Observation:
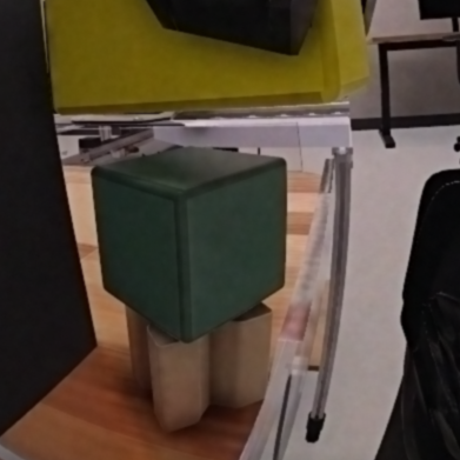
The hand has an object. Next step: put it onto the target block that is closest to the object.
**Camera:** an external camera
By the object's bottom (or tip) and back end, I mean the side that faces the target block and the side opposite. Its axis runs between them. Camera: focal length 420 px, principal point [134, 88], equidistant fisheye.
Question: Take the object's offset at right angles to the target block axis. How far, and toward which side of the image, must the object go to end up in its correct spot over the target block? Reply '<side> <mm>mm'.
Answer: left 4.3mm
